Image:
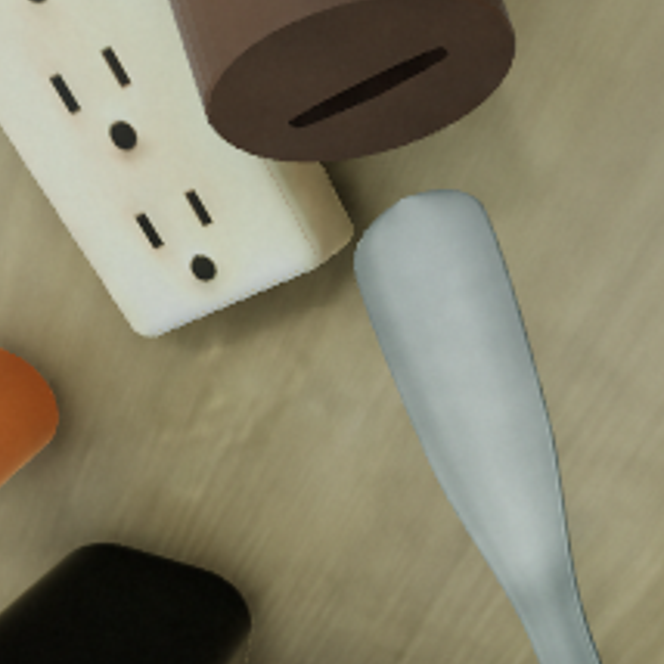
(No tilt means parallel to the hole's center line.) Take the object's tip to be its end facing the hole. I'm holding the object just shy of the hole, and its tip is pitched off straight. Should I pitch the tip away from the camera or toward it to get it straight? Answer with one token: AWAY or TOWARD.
TOWARD
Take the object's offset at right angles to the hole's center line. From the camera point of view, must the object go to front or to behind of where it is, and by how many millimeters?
To front, 4 mm
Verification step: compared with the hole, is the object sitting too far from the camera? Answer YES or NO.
YES
